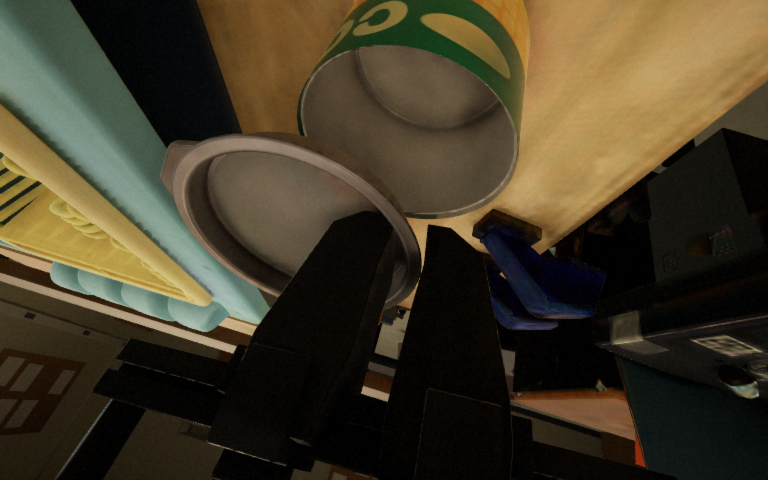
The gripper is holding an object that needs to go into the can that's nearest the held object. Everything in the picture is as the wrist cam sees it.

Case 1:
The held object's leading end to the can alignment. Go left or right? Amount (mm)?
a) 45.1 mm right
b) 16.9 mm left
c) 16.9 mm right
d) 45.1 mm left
c

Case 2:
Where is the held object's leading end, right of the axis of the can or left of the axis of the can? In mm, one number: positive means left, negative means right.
16.9

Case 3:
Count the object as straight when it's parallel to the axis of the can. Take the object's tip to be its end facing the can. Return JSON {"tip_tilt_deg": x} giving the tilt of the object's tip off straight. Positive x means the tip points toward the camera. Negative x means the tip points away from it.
{"tip_tilt_deg": -10}

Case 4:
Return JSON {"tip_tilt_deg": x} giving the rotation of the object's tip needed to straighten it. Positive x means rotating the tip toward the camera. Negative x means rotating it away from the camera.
{"tip_tilt_deg": 10}

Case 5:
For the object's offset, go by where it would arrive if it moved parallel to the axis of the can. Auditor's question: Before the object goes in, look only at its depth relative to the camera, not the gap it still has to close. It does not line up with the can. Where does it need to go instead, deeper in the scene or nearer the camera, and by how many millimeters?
Nearer the camera, 8.5 mm
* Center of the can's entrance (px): [402, 150]
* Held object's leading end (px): [310, 225]
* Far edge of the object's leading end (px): [297, 273]
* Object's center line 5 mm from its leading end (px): [303, 238]
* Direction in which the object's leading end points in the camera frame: [0.23, -0.75, 0.62]
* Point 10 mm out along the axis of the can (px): [394, 175]
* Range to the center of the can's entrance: 10.3 cm
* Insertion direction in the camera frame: [0.26, -0.84, 0.47]
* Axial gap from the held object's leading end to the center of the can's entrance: 30.2 mm
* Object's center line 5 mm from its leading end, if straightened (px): [303, 240]
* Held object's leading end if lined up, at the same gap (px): [375, 234]
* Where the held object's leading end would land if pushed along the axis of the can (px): [345, 146]
